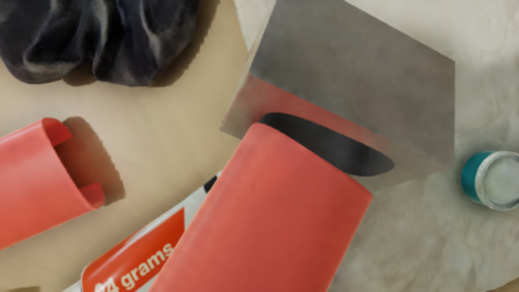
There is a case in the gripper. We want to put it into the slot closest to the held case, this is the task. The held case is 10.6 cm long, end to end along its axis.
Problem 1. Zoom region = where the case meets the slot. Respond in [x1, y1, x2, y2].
[190, 42, 440, 292]
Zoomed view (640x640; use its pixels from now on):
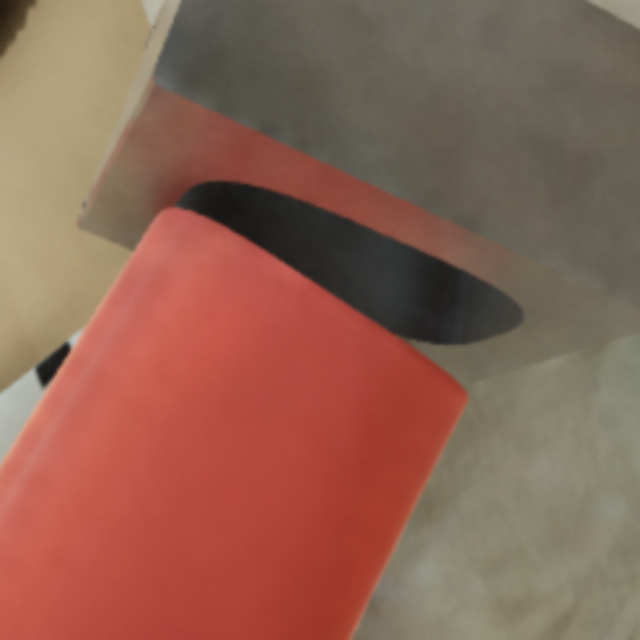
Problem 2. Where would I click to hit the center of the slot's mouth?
[344, 269]
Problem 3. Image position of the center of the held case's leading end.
[307, 310]
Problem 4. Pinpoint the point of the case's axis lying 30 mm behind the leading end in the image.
[178, 542]
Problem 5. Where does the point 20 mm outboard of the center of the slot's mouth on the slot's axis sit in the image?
[309, 430]
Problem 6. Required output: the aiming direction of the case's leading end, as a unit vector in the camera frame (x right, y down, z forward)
[0.51, -0.79, 0.34]
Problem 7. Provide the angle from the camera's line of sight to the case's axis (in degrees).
68 degrees
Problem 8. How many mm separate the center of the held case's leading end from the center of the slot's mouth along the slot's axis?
5.5 mm
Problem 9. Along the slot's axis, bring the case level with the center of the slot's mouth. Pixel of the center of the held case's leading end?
[316, 270]
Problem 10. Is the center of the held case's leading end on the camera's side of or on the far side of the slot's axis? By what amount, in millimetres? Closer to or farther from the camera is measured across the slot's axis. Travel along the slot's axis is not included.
far side, 1.8 mm
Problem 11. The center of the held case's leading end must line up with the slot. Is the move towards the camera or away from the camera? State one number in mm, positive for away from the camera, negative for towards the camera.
-1.8
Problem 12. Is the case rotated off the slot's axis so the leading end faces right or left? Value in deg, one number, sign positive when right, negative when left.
14
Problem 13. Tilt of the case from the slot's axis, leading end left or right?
right
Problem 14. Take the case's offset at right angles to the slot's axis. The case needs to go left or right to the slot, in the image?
Right
